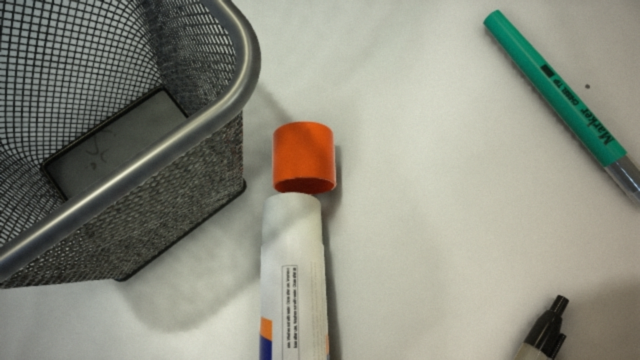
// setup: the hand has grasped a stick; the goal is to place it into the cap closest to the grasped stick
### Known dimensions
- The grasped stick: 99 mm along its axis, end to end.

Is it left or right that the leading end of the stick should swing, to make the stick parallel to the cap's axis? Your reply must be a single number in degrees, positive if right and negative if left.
0
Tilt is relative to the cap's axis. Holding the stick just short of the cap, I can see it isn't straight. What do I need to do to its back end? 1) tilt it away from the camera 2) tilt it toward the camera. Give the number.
1
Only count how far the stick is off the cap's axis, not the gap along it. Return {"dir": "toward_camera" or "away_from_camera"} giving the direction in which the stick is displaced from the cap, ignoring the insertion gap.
{"dir": "away_from_camera"}
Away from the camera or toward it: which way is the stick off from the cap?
away
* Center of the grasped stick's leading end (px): (291, 205)
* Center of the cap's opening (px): (304, 186)
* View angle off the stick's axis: 64°
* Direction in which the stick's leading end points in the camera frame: [-0.04, -0.87, 0.49]
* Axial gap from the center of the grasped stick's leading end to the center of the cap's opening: 7.7 mm
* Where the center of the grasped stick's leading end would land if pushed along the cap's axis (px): (291, 188)
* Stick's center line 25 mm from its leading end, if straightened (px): (292, 264)
